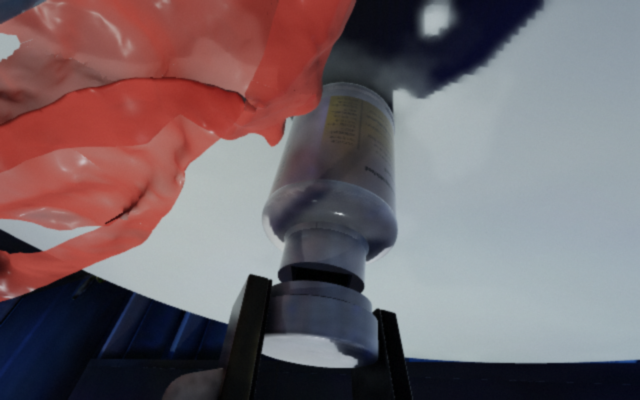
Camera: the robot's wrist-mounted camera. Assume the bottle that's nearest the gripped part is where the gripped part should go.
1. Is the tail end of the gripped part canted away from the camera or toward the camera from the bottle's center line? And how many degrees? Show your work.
If it were straight, the gripped part would be seen about 71° from end-on
It's seen about 70° from end-on
Its tail end leans 71 - 70 = 1° toward the camera, so its leading end points away from the camera
Final answer: Toward, 1°
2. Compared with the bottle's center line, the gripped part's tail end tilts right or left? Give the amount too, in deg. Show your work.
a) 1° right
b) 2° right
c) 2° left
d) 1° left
Leading end at [318, 303]
10 mm back along its center line: [314, 334]
If it were straight, that would be at [313, 334]
The difference has a component of 1.0 px right
At about 3.14 px/mm, that's 1.0 / 3.14 = 0.3 mm
Its tail end leans asin(0.3 / 10) = 2° that way, so its leading end points left
Final answer: b
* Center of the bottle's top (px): [320, 282]
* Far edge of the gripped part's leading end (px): [315, 319]
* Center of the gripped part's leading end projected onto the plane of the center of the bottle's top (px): [321, 279]
